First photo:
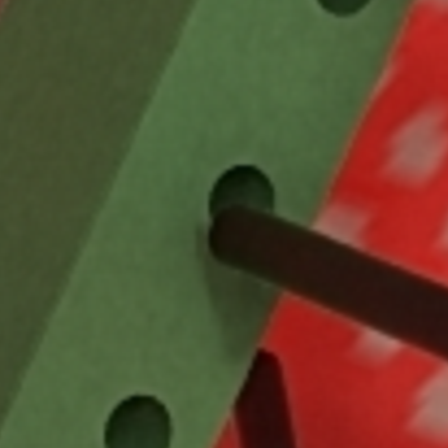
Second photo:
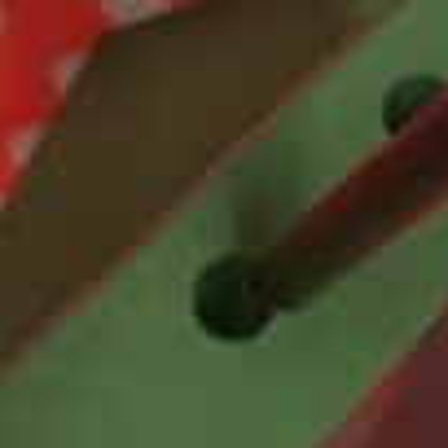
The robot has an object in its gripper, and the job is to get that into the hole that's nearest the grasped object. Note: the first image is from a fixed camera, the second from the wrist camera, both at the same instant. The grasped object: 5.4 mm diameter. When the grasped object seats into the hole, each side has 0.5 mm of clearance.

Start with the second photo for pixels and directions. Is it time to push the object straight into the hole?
No. Swing the object's back end 2° left and 6° down in the image, pivoting on its leading end. Shift the object 2.9 mm left and 1.3 mm down in the image. Then slide it straight in.
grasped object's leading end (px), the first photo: [235, 234]
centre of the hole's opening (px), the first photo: [242, 204]
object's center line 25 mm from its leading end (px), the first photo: [405, 305]
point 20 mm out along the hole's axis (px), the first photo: [379, 231]
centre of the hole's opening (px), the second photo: [234, 297]
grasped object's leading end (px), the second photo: [283, 277]
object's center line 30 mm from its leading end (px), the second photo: [422, 169]
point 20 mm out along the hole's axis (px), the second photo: [303, 262]
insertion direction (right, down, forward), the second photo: [-0.35, 0.27, 0.90]
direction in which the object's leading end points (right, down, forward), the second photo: [-0.38, 0.36, 0.85]
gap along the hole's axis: 2.8 mm
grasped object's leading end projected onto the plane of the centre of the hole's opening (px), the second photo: [273, 282]
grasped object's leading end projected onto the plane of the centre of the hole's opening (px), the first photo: [216, 230]
